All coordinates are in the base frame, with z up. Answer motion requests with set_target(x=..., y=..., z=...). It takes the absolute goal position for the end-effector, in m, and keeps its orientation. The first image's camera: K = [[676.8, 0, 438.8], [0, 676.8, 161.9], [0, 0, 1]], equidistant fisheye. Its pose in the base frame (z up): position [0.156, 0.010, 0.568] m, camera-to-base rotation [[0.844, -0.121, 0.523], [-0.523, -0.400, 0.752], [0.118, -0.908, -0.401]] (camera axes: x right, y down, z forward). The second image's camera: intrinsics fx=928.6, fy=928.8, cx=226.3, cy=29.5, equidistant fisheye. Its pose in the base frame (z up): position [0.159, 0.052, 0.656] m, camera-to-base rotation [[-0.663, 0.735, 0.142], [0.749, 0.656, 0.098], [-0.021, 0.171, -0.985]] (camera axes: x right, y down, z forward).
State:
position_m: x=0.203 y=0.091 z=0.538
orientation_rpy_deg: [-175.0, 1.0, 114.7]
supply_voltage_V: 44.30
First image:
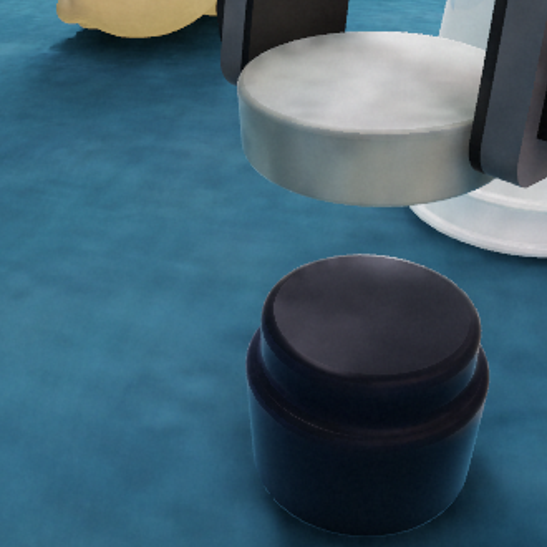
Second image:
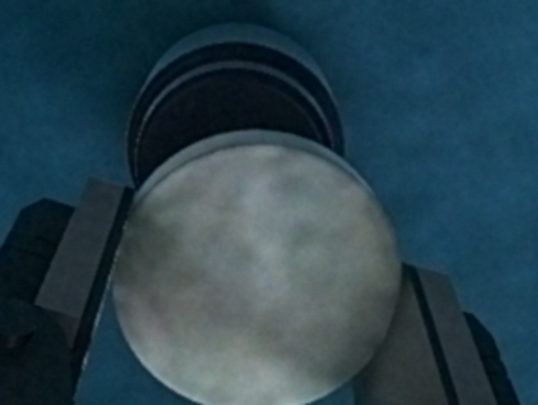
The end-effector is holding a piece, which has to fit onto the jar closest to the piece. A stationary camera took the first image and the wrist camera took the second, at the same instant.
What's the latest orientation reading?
[-175.0, 1.0, 114.7]
